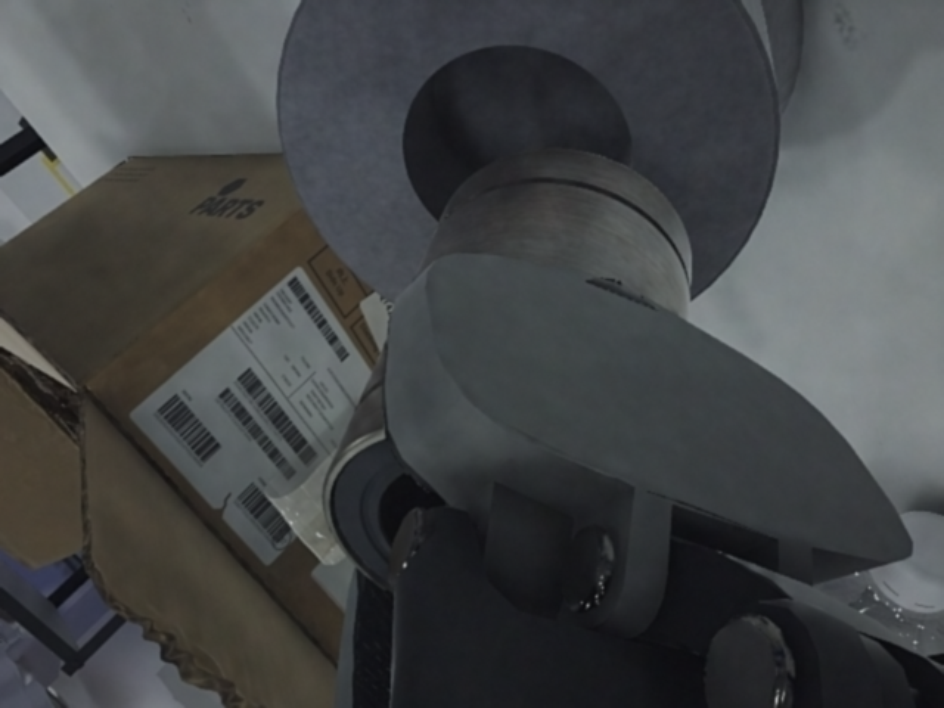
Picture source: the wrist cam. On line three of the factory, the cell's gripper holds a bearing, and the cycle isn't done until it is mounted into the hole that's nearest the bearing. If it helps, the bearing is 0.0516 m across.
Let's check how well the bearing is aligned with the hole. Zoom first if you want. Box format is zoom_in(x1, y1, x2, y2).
zoom_in(320, 0, 860, 540)
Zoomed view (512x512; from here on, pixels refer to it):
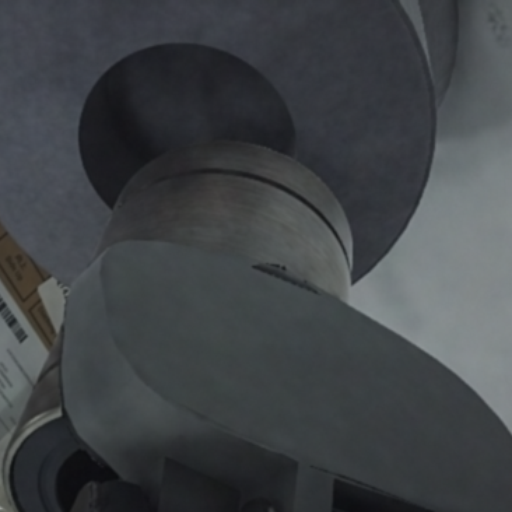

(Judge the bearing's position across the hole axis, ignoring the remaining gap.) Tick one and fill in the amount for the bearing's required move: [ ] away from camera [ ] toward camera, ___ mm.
Toward camera, 2.2 mm

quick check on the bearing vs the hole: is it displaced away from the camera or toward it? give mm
away from the camera, 2.2 mm
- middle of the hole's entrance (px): [185, 151]
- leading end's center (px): [228, 248]
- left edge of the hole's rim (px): [78, 125]
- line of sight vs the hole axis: 30°
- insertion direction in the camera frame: [0.19, -0.65, 0.73]
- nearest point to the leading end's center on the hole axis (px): [162, 223]
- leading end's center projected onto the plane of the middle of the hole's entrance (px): [243, 174]
